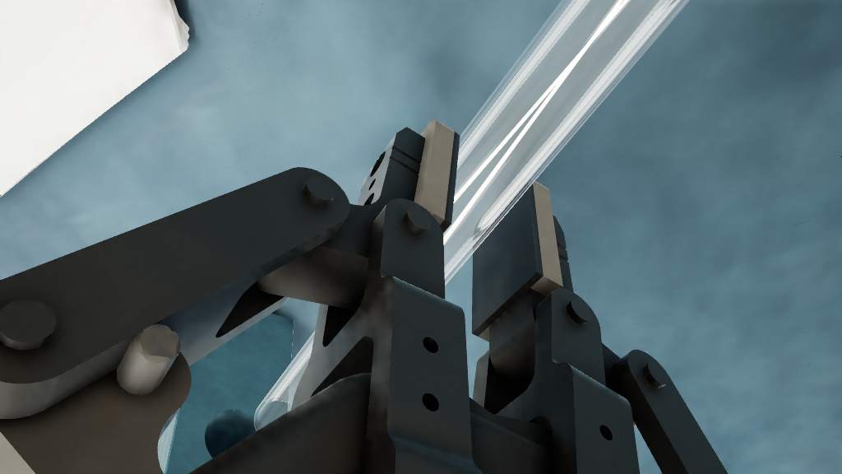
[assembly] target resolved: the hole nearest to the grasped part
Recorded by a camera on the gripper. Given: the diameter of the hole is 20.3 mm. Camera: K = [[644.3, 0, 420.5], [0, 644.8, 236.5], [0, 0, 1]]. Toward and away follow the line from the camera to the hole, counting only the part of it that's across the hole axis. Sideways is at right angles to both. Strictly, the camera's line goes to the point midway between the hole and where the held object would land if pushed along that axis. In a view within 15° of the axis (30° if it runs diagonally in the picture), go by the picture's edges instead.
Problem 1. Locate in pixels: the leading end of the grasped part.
(283, 425)
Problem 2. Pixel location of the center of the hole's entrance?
(237, 439)
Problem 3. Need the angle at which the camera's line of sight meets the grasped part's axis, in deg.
41°
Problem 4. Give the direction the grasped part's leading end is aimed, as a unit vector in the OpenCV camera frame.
[-0.54, 0.69, 0.48]
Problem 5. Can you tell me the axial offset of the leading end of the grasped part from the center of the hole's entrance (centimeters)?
1.0 cm
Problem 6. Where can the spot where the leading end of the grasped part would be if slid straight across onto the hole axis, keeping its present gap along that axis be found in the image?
(249, 423)
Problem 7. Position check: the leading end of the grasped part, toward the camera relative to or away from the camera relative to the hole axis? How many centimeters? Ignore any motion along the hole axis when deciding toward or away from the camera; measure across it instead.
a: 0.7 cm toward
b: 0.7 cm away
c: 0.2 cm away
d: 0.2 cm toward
b
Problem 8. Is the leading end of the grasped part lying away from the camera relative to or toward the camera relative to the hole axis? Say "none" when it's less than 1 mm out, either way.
Away
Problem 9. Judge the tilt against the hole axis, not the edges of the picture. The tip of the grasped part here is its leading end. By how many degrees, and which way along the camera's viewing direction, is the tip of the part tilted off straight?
5° toward the camera
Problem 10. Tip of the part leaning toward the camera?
Yes
